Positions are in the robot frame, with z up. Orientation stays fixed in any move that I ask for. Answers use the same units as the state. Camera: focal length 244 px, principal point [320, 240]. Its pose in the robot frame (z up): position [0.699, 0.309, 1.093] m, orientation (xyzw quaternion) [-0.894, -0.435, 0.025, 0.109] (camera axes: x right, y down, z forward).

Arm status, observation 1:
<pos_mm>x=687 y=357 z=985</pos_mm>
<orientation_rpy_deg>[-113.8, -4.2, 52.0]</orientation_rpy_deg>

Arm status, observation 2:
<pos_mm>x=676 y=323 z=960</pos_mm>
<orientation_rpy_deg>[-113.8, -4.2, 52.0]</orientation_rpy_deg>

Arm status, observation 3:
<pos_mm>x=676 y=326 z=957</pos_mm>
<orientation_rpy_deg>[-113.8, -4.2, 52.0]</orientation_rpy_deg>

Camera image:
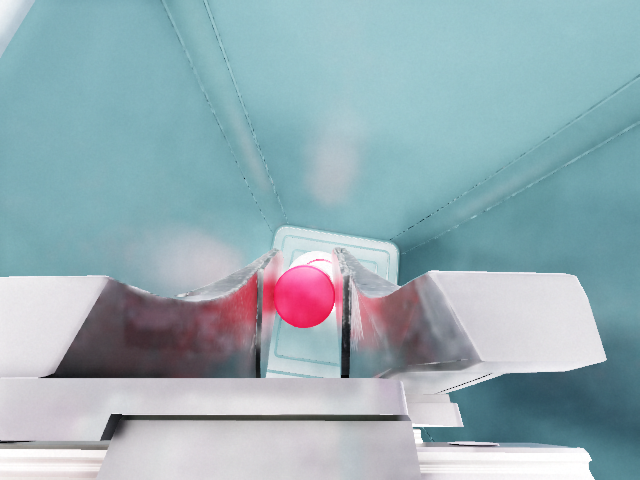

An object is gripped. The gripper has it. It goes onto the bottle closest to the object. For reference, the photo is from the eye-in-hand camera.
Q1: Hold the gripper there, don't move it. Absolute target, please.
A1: x=676 y=326 z=957
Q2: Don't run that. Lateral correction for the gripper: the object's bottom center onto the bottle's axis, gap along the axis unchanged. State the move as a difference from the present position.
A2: x=-1 y=14 z=0
